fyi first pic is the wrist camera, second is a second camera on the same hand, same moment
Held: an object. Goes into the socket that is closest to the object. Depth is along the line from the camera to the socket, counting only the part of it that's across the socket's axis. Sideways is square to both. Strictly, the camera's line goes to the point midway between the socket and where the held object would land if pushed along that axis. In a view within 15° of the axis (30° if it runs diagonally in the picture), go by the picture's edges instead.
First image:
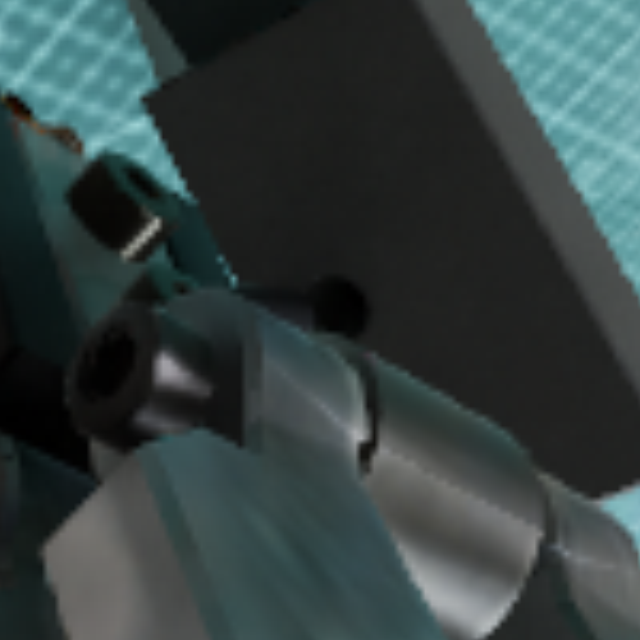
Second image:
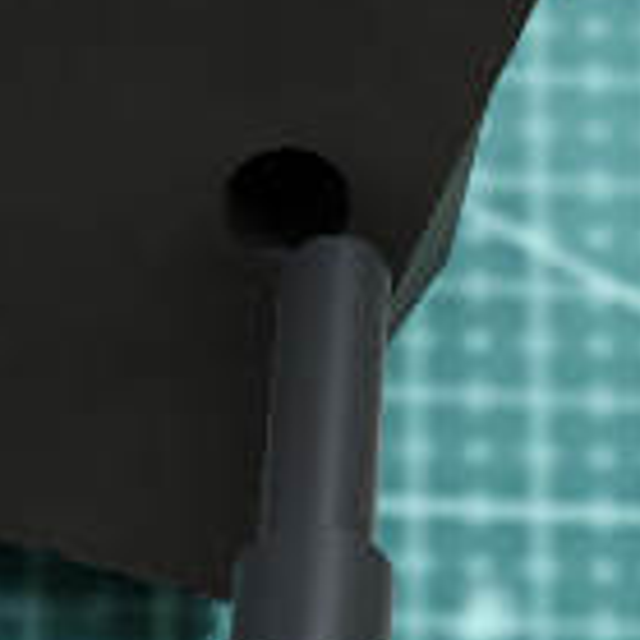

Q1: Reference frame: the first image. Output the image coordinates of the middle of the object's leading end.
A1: [291, 317]
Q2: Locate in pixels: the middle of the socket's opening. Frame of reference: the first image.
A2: [333, 311]
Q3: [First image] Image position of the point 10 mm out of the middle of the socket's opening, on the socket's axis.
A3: [304, 329]
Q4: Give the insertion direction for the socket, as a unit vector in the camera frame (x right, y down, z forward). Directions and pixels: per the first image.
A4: [0.49, -0.05, 0.87]
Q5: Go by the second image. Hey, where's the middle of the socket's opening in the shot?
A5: [286, 204]
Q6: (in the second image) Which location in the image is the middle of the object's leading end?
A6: [335, 265]
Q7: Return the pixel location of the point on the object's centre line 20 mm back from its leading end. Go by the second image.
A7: [317, 532]
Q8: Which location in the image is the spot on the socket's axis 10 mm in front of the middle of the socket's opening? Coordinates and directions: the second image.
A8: [289, 302]
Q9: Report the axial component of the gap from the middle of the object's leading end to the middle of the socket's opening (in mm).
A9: 2.4 mm
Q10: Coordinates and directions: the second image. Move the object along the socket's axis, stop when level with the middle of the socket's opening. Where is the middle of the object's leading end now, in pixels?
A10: [334, 241]
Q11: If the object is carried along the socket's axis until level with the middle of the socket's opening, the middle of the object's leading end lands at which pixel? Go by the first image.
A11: [298, 313]
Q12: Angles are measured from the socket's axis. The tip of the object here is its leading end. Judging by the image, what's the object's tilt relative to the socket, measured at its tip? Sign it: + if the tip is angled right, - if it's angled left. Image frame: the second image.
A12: 5°
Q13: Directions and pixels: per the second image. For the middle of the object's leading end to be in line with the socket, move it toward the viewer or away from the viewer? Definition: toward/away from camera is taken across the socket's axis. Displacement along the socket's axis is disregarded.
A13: toward
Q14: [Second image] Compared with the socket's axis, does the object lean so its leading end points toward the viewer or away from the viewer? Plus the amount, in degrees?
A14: toward, 13°
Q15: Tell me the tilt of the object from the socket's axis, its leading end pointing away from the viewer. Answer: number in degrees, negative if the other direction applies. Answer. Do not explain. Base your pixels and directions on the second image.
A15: -13
